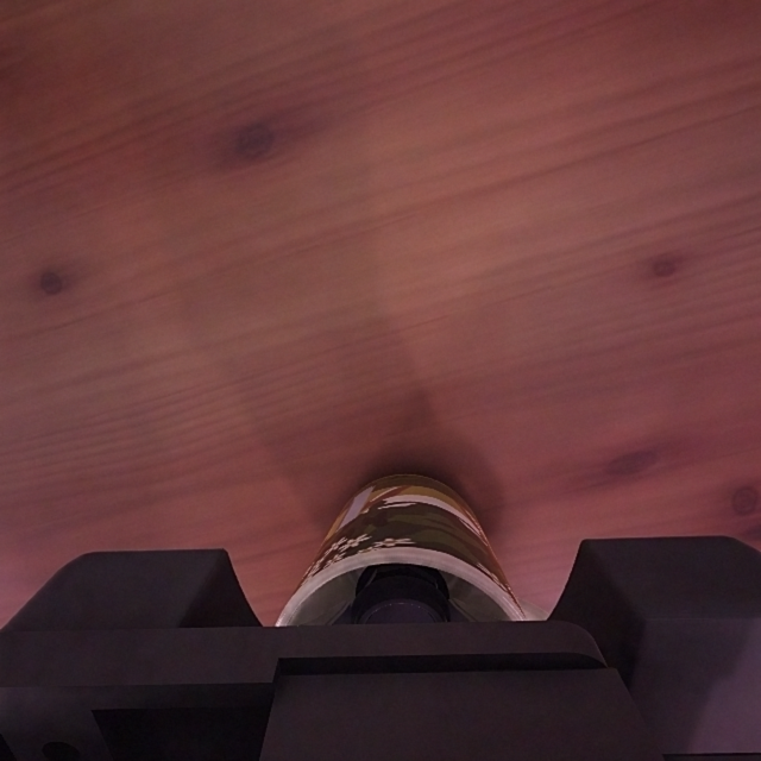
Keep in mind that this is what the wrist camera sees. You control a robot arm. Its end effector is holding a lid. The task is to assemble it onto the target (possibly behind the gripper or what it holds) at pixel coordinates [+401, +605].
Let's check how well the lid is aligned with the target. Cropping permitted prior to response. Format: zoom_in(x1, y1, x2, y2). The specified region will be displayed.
zoom_in(300, 540, 460, 700)
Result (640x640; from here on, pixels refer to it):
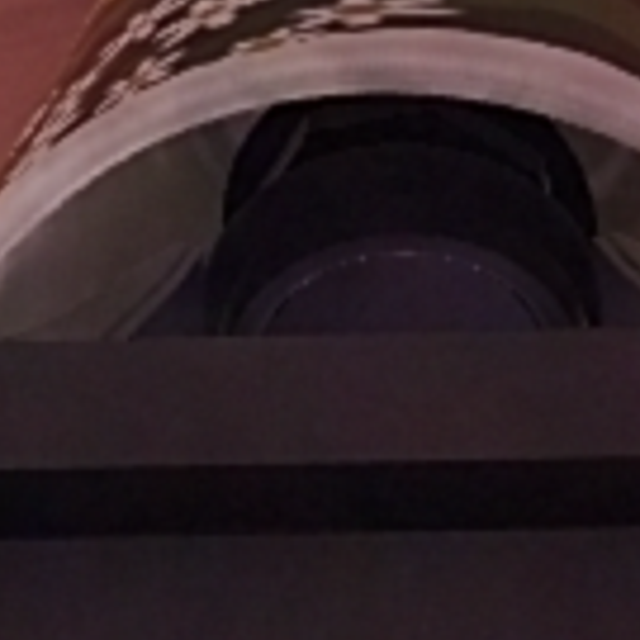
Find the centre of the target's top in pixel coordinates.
(405, 261)
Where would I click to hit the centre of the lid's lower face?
(400, 308)
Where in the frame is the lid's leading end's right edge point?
(603, 314)
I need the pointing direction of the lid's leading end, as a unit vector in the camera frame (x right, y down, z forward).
[0.01, -0.27, 0.96]
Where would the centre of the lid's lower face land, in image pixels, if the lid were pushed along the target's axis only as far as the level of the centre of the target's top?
(402, 272)
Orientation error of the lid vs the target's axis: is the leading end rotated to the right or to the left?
Left
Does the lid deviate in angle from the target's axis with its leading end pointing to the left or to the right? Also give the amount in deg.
Left, 5 deg
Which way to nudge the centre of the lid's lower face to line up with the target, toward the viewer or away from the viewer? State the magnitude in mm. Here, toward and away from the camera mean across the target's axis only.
Toward, 1 mm
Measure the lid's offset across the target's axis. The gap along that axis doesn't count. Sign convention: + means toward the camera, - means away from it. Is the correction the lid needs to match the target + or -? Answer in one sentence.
The correction is +.
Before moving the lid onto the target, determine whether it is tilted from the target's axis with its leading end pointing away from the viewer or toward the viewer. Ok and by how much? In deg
Toward, 9 deg
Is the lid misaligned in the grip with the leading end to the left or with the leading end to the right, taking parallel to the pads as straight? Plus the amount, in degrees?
Unclear from this view: probably between 5 deg left and 35 deg right. A closer look or another angle would help.
